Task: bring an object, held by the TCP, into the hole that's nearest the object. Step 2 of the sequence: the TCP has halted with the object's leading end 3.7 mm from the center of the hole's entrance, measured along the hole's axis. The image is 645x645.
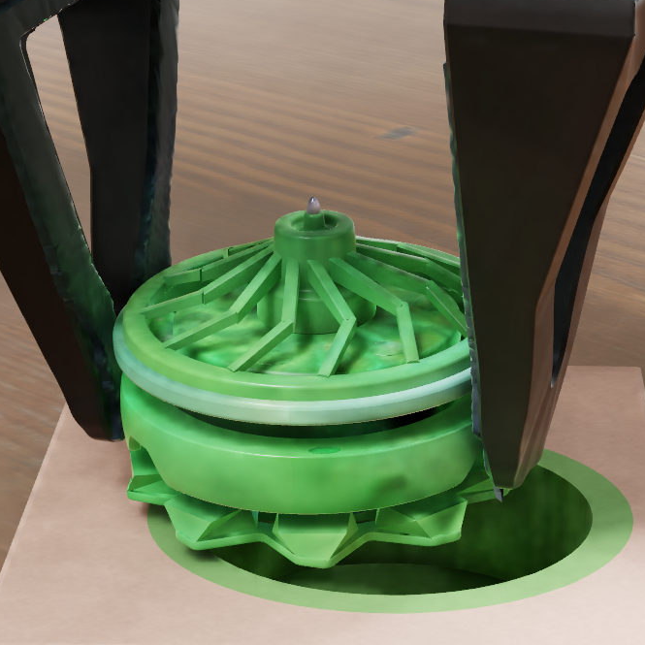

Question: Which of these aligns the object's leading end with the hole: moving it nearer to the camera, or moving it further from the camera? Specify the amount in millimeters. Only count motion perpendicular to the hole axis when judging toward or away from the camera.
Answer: 2.4 mm nearer

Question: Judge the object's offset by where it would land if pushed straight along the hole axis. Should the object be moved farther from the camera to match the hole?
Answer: No

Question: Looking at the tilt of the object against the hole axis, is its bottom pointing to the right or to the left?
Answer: Right

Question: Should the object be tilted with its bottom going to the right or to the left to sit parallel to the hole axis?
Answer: Left

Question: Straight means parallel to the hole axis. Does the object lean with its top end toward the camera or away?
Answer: toward

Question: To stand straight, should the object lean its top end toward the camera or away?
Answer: away

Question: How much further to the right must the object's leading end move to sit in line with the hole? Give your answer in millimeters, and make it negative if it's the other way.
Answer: 8.9

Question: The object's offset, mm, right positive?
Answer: -8.9 mm
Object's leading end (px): (321, 477)
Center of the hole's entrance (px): (389, 511)
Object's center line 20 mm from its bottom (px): (316, 335)
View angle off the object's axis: 64°
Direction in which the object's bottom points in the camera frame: [0.01, 0.92, 0.38]
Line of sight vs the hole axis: 68°
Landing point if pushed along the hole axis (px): (321, 503)
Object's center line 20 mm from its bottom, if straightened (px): (321, 330)
